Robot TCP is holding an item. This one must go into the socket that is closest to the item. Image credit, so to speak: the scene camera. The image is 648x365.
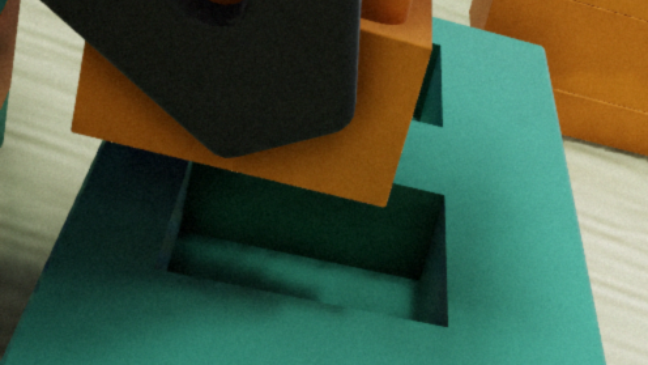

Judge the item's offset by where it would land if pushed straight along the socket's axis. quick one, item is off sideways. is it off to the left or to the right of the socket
to the left
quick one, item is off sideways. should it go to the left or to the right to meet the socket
to the right
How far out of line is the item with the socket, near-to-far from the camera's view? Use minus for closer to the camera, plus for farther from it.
-3.8 mm
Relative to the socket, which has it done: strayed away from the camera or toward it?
toward
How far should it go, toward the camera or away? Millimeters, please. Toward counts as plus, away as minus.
-3.8 mm
